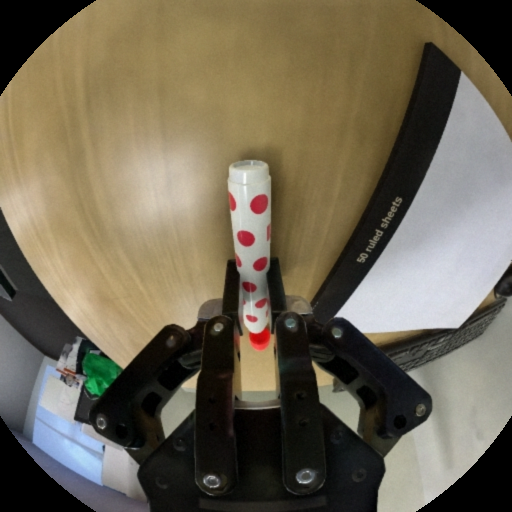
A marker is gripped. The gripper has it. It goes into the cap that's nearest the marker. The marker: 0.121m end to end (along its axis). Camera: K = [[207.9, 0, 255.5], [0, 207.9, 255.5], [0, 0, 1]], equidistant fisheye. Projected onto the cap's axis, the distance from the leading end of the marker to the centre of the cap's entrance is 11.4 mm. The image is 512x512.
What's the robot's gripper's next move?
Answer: Shift the marker 2.4 mm right and 1.9 mm farther from the camera. Then push it straight in.
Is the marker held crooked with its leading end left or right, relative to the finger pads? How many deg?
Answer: 1° left
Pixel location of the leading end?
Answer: [256, 330]
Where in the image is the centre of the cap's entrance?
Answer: [259, 335]
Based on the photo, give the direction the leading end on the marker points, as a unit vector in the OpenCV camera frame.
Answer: [0.03, 0.76, 0.65]
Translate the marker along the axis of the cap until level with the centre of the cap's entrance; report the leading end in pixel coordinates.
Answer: [256, 337]
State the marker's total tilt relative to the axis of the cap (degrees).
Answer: 0
